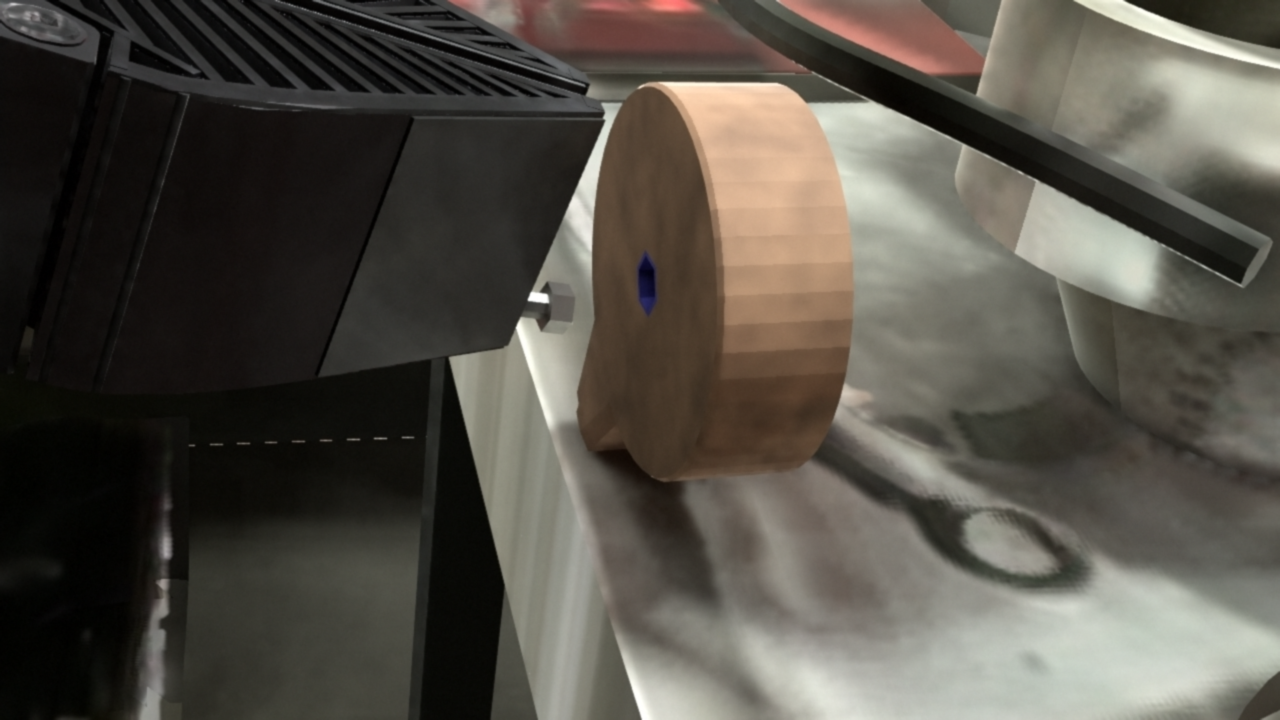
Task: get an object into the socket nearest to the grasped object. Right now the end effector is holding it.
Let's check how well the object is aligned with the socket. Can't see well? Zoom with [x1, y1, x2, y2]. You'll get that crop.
[490, 200, 750, 460]
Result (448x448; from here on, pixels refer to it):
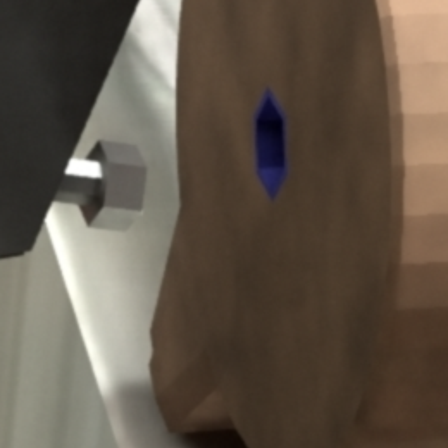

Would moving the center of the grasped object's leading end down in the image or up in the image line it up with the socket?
up

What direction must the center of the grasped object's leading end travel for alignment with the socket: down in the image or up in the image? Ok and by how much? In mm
up, 2.4 mm

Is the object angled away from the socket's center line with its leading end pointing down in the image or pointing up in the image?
down

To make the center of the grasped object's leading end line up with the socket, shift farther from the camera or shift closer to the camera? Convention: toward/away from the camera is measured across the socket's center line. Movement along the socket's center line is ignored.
farther

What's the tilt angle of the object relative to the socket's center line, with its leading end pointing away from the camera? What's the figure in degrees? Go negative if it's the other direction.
+5.6
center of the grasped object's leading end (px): (130, 188)
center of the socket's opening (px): (270, 144)
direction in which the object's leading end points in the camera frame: [0.91, 0.11, 0.40]
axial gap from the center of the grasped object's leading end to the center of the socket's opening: 11.7 mm
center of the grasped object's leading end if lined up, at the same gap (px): (91, 151)
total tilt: 11.0°
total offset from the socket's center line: 9.2 mm
